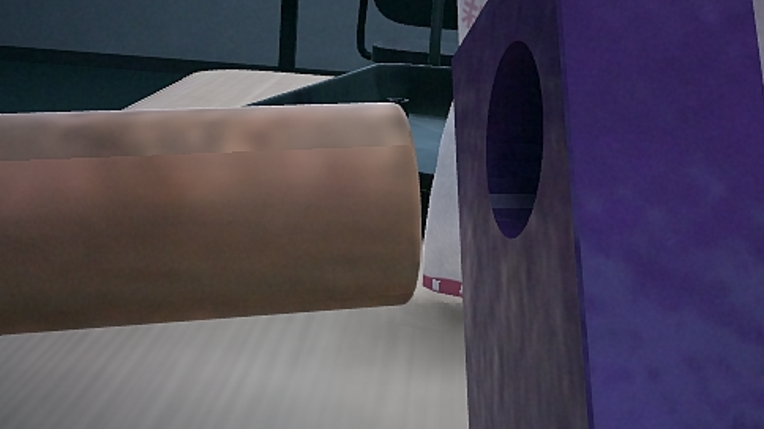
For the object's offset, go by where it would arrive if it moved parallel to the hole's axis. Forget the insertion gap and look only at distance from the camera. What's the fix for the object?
Move it away from the camera.

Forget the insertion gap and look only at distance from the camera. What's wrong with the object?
Too close to the camera.

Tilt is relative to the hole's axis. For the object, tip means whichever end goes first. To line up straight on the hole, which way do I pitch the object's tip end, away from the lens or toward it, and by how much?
Away from the lens, 2°

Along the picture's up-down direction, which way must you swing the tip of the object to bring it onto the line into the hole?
Downward

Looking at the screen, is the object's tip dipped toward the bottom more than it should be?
No

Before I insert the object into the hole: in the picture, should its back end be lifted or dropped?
Lifted

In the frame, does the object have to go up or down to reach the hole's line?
It has to go up in the frame.

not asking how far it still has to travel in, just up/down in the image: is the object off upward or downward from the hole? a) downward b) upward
a
